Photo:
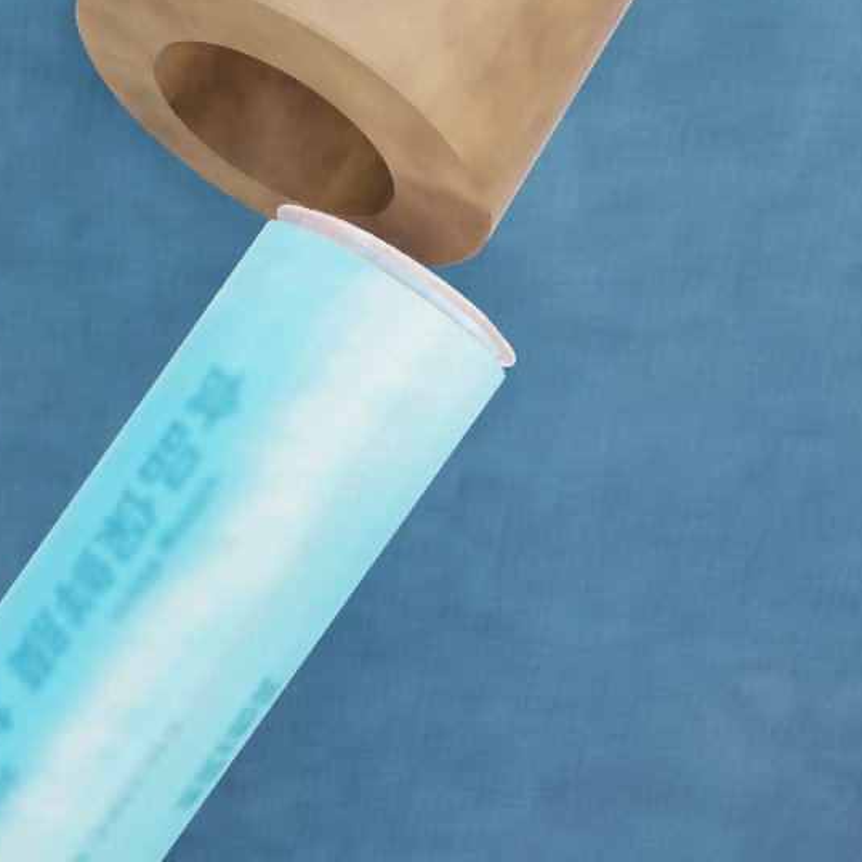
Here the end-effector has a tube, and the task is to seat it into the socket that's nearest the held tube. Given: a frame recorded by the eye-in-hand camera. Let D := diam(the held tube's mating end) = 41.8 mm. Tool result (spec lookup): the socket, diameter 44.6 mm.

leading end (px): [398, 277]
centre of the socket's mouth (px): [270, 134]
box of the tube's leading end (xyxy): [283, 197, 521, 356]
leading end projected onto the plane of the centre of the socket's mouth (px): [437, 213]
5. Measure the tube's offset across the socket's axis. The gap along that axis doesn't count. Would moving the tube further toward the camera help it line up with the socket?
No
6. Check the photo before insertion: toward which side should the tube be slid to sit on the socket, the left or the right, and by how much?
The left, 29 mm
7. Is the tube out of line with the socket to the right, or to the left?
right
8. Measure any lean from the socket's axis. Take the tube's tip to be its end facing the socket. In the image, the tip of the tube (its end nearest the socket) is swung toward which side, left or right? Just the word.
right
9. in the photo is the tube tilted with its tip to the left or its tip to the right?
right
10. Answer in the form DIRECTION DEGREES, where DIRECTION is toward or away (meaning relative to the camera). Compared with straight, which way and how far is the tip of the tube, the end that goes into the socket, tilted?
toward 9
